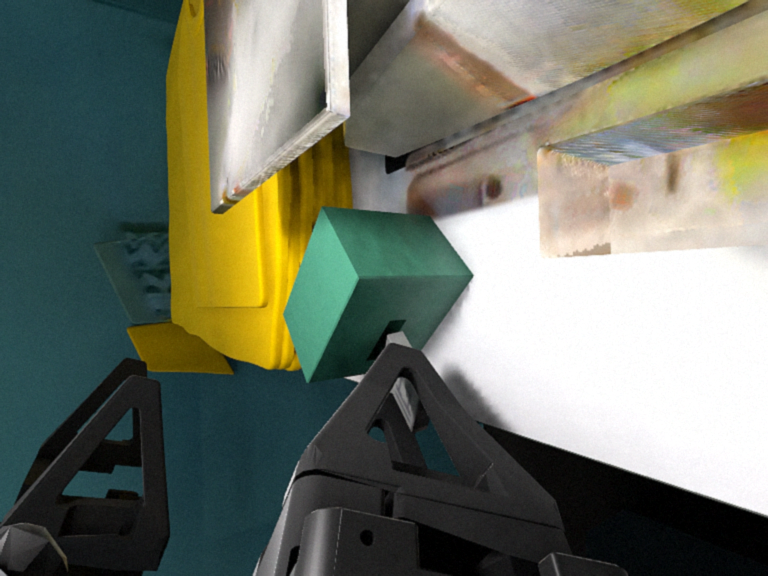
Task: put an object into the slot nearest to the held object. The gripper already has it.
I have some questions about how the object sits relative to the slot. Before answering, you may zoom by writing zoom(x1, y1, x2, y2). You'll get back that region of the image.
zoom(310, 260, 480, 430)
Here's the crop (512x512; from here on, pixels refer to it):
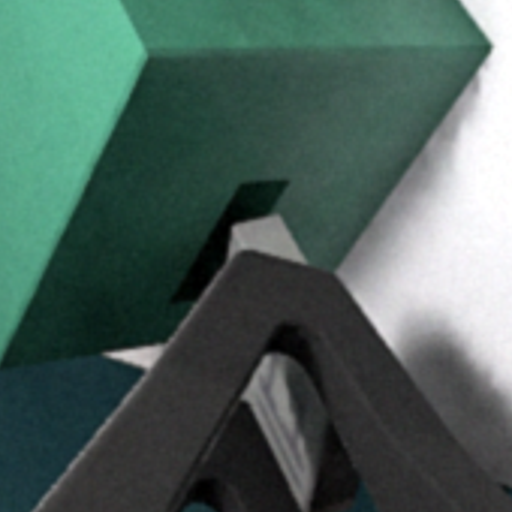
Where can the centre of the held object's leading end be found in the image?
[245, 275]
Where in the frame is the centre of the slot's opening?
[228, 243]
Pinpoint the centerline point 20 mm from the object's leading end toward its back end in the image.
[301, 387]
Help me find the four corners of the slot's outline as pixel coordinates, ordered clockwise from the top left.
[240, 183], [291, 179], [216, 297], [168, 303]
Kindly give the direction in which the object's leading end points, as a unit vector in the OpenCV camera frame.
[-0.37, -0.66, 0.66]
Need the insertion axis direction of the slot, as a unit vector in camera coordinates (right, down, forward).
[-0.40, -0.71, 0.58]
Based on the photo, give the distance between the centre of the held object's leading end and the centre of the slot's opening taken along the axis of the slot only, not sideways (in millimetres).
4.4
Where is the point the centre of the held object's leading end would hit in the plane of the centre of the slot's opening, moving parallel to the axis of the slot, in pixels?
[232, 251]
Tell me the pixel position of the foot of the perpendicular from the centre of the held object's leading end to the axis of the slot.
[240, 267]
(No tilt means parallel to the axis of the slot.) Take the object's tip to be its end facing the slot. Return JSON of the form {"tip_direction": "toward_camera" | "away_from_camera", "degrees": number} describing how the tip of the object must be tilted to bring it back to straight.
{"tip_direction": "toward_camera", "degrees": 6}
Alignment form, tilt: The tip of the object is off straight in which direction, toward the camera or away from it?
The tip is off straight by 6° away from the camera.
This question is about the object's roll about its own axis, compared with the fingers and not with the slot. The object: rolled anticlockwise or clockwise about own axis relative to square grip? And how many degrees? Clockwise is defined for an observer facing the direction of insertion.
16 degrees anticlockwise
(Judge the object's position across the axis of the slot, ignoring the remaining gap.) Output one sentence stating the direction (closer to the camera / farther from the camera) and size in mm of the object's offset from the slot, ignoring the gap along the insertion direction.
The object is 2.8 mm farther from the camera.
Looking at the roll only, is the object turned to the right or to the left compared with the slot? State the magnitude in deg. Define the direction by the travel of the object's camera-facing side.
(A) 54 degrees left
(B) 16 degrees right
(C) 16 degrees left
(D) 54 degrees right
C
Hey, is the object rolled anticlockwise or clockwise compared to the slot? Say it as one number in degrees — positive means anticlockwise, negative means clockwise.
16
